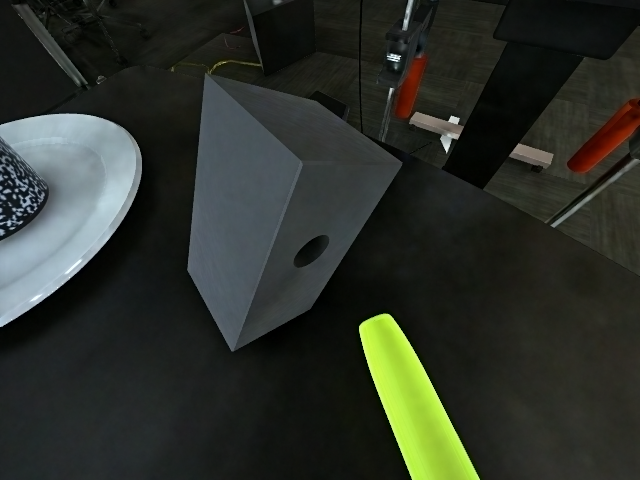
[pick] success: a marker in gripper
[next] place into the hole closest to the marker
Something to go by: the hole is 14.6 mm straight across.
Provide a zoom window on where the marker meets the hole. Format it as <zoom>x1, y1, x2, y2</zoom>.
<zoom>220, 130, 570, 480</zoom>
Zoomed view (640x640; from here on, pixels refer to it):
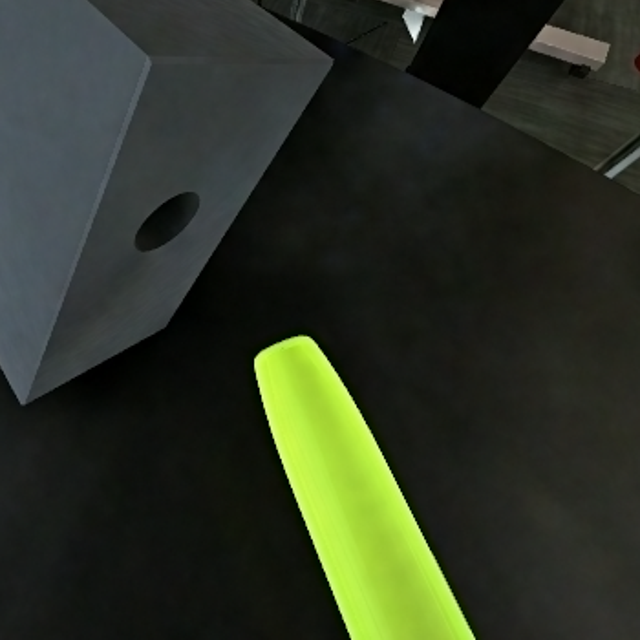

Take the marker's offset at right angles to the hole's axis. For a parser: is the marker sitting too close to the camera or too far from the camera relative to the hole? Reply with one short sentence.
It is too close to the camera.

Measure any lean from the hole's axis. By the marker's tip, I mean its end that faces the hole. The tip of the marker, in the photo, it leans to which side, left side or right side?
right

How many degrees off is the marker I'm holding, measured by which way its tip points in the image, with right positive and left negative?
18.4°
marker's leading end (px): (280, 345)
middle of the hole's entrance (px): (168, 222)
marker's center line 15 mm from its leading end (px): (331, 459)
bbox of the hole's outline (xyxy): [134, 191, 199, 251]
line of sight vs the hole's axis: 66.0°
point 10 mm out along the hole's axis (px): (203, 263)
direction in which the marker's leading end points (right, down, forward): [-0.33, -0.81, 0.48]

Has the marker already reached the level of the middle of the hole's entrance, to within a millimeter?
no
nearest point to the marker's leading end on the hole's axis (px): (279, 349)
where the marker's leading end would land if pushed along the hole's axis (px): (163, 212)
